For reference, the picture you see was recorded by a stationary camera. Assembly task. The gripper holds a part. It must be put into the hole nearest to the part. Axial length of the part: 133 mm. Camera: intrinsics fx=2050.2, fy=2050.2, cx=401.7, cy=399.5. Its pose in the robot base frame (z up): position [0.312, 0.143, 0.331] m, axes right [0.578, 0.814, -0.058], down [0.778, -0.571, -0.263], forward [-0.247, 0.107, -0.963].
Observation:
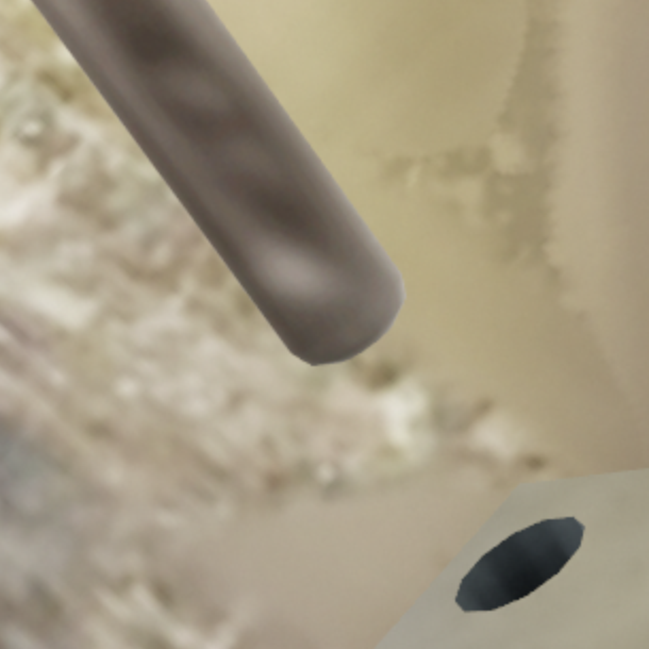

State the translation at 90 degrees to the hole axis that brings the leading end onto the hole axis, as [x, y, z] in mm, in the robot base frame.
[-0.3, -0.1, -0.5]
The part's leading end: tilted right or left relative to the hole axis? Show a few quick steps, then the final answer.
Leading end at (370, 345)
30 mm back along its center line: (163, 67)
If it were straight, that would be at (175, 62)
The difference has a component of 13.0 px left
At about 11.82 px/mm, that's 13.0 / 11.82 = 1.1 mm
Its back end leans asin(1.1 / 30) = 2° that way, so its leading end points right
So: Right
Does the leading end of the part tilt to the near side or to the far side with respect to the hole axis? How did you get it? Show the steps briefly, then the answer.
If it were straight, the part would be seen about 74° from end-on
It's seen about 80° from end-on
Its back end leans 80 - 74 = 6° to the far side, so its leading end points to the near side
So: Near side
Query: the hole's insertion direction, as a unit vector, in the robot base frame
[0.85, 0.03, -0.53]
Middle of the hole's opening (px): (519, 563)
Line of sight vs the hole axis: 67°
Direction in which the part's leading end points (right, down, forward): [0.59, 0.79, 0.20]
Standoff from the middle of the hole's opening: 25.5 mm
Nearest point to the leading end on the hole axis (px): (368, 344)
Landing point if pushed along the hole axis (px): (521, 564)
